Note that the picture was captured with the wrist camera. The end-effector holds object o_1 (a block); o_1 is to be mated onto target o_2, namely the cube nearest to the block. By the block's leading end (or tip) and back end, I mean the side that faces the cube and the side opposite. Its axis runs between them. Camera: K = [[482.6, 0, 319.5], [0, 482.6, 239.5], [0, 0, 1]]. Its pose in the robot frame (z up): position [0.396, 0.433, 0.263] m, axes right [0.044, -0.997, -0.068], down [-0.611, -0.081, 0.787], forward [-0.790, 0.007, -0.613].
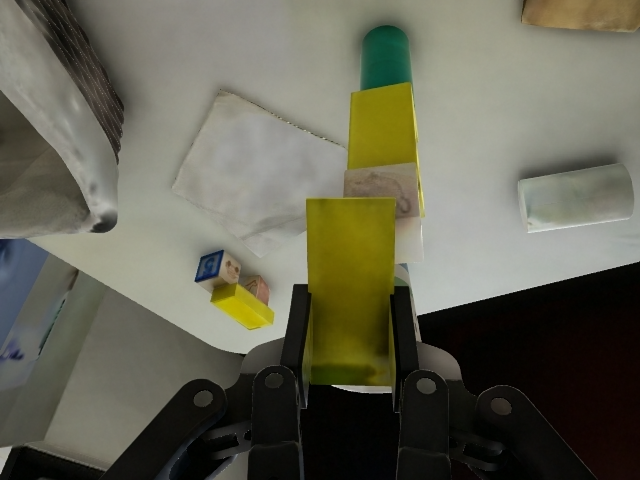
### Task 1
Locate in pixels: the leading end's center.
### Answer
(351, 267)
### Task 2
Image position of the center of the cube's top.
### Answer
(384, 243)
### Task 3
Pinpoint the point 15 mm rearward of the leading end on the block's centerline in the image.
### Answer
(350, 296)
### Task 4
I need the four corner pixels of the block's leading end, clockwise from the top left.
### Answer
(305, 197), (395, 197), (388, 324), (316, 323)
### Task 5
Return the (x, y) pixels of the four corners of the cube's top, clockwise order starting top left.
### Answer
(339, 223), (420, 215), (425, 262), (353, 268)
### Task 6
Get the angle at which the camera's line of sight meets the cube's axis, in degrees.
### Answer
52°
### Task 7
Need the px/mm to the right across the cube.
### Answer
2.6
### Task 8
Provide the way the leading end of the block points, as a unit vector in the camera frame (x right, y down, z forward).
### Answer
[0.07, -0.61, 0.79]
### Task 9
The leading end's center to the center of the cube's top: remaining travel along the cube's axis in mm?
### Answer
12.7 mm
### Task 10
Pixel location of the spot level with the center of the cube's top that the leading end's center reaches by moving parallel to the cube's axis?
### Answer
(352, 239)
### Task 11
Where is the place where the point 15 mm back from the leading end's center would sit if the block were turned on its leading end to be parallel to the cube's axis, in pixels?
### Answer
(350, 302)
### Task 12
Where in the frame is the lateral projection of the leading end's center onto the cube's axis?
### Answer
(385, 271)
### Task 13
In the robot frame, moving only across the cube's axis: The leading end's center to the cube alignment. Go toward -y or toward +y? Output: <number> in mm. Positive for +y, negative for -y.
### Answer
-12.4
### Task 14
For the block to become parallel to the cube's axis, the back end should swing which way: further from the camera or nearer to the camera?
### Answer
further
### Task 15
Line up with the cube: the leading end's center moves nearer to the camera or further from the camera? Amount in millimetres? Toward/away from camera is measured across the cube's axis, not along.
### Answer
further, 2.3 mm
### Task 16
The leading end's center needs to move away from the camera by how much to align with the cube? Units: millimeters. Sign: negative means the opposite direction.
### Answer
2.3
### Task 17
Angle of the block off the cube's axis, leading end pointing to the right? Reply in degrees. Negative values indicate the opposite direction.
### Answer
-1
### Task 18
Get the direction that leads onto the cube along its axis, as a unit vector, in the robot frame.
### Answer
[0.00, 0.00, -1.00]
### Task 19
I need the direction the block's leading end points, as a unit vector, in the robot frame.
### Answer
[-0.24, -0.01, -0.97]
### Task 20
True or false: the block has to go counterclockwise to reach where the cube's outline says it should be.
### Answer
True.
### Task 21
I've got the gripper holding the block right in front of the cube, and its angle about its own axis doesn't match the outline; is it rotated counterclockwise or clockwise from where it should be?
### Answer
It's rotated 9° clockwise from where it should be.
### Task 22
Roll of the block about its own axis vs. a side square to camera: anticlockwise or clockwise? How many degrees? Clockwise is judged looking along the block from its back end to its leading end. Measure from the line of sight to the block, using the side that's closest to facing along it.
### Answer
anticlockwise, 2°
